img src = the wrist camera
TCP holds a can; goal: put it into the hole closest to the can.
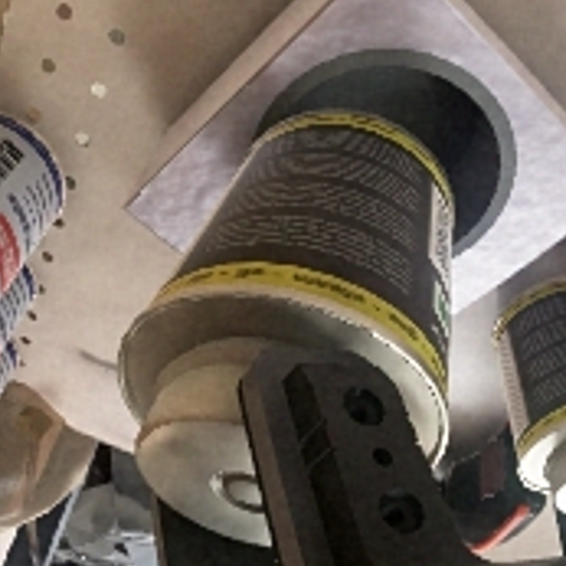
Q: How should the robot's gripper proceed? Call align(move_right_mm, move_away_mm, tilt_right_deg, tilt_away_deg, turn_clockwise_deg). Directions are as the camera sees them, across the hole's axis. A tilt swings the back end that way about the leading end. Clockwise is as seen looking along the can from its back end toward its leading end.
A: align(12.7, -6.0, 8, 4, 0)
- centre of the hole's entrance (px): [384, 176]
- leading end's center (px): [342, 211]
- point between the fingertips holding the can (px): [251, 457]
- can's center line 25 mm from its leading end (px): [326, 260]
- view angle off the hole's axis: 32 degrees
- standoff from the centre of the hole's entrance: 9.4 mm
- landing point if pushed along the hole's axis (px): [342, 193]
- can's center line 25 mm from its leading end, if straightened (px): [339, 265]
